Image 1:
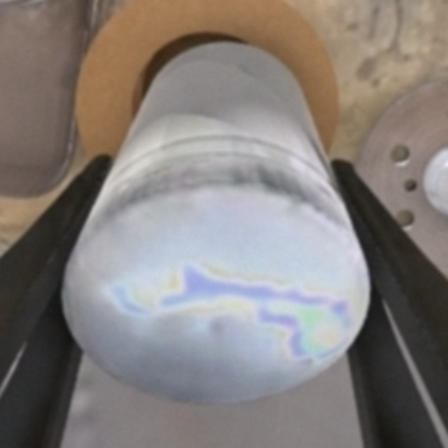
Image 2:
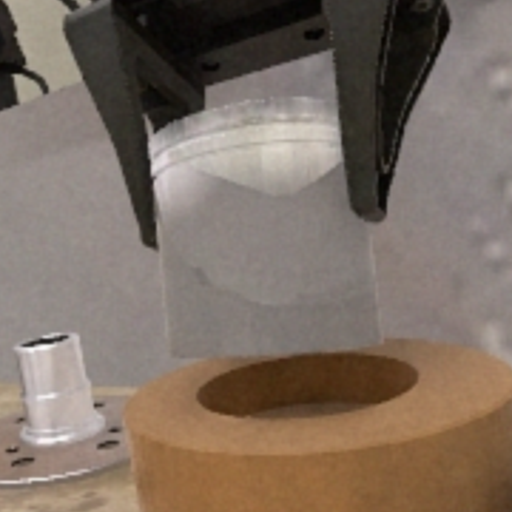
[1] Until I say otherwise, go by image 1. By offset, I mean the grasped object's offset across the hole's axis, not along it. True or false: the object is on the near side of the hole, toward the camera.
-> True
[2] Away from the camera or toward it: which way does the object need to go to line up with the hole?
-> away
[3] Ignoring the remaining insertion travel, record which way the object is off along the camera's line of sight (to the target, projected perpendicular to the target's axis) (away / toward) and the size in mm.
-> Toward, 1 mm
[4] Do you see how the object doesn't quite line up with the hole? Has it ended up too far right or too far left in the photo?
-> It's ended up too far right.
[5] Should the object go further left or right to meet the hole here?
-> left
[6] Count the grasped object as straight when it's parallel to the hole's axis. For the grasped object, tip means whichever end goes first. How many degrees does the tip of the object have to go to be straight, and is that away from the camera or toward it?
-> 11.3°, away from the camera
